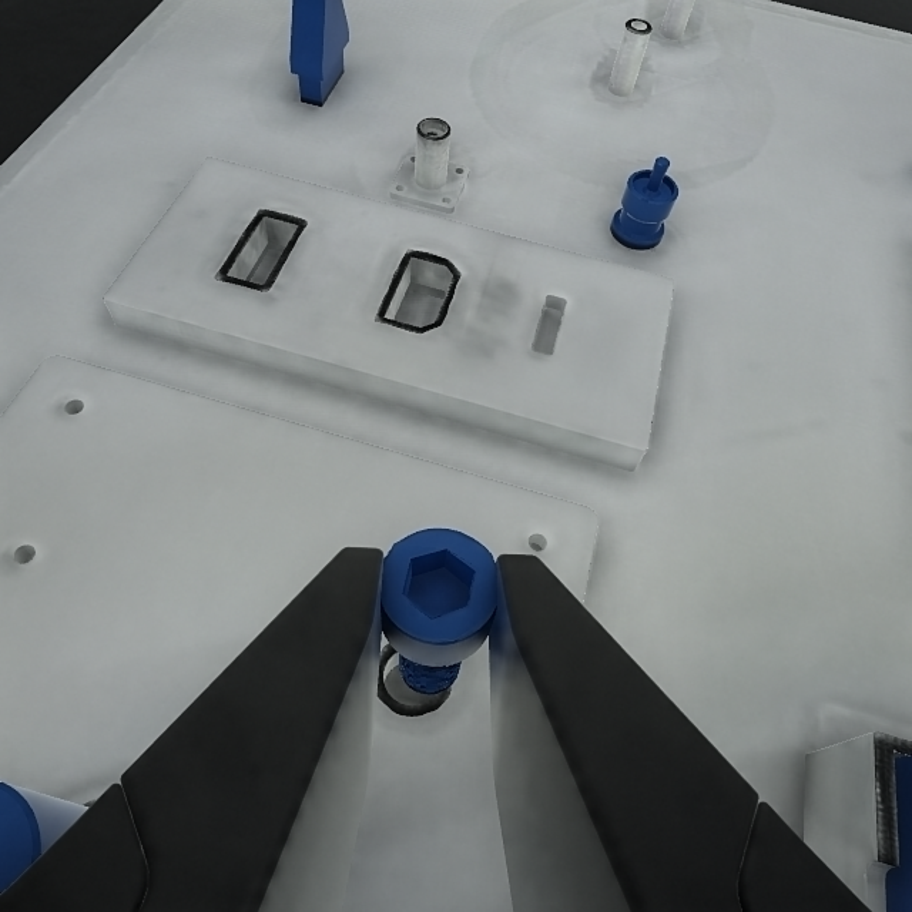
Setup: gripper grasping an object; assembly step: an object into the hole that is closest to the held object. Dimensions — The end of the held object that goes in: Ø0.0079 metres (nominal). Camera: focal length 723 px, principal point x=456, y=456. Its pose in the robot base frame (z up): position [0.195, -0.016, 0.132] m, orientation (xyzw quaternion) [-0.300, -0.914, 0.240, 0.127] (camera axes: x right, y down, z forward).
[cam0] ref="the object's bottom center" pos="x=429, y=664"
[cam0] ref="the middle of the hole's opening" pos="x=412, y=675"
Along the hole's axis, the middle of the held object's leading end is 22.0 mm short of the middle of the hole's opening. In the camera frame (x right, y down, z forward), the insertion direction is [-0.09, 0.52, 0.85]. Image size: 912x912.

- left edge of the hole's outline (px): x=383, y=675

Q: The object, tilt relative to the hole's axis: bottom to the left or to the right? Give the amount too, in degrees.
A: 1.3° right

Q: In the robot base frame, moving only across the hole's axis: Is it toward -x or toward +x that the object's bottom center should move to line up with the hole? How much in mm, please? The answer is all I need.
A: 1.3 mm -x
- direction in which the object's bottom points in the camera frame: [-0.07, 0.54, 0.84]

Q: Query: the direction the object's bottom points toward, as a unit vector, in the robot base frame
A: [0.00, 0.03, -1.00]

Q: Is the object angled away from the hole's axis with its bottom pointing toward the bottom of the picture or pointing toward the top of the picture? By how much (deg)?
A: 1.3° down
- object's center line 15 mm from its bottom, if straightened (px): x=437, y=629

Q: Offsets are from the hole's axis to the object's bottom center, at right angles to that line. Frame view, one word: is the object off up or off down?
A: down
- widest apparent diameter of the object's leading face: 61 px
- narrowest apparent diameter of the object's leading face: 60 px
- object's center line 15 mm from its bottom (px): x=434, y=625
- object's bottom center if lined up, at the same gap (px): x=418, y=633

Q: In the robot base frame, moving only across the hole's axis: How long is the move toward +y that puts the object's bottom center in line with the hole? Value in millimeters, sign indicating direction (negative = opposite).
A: -4.2
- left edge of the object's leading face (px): x=398, y=664

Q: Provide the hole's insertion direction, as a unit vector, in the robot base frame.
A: [0.00, 0.00, -1.00]
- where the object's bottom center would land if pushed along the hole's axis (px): x=421, y=702
